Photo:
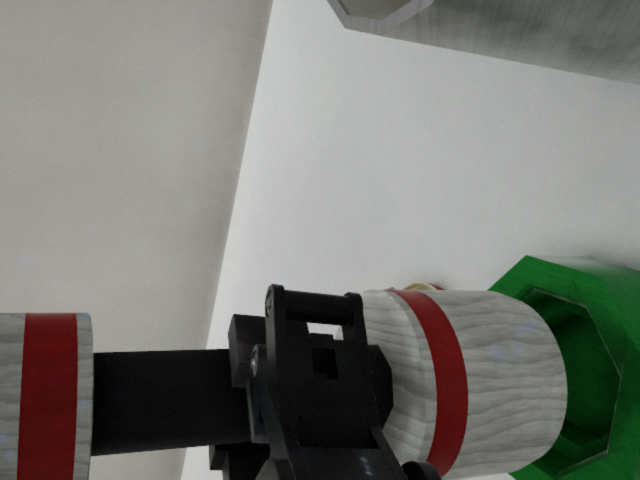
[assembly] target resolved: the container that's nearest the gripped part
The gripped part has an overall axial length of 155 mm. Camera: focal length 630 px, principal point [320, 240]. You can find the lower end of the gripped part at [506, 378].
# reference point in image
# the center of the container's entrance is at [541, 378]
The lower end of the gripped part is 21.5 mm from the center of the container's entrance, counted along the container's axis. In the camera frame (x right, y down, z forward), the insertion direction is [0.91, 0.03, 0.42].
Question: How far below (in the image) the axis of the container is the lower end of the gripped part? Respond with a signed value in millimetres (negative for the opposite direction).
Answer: -0.9

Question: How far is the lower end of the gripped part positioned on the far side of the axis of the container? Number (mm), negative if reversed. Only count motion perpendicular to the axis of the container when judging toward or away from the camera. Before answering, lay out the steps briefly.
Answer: Leading end at [506, 378], container at [541, 378]
Gap along the axis ≈ 21.5 mm
Pushed straight in, it lands at [559, 373]
Its miss has a component of 19.5 px toward the camera
Scale that way ≈ 2.29 px/mm
Offset = 19.5 / 2.29 = 8.5 mm
Answer: -8.5

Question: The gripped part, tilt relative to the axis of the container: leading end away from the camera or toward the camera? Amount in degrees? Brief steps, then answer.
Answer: If it were straight, the gripped part would be seen about 49° from end-on
It's seen about 50° from end-on
Its back end leans 50 - 49 = 1° away from the camera, so its leading end points toward the camera
Answer: Toward, 1 deg

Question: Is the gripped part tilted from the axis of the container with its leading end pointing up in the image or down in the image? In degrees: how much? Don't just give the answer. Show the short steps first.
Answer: Leading end at [506, 378]
50 mm back along its center line: [358, 386]
If it were straight, that would be at [360, 389]
The difference has a component of 3.1 px up in the image
At about 3.83 px/mm, that's 3.1 / 3.83 = 0.8 mm
Its back end leans asin(0.8 / 50) = 1° that way, so its leading end points down in the image
Answer: Down, 1 deg
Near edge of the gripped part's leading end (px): [567, 372]
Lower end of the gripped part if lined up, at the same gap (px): [488, 382]
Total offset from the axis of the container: 8.5 mm
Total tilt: 1 deg
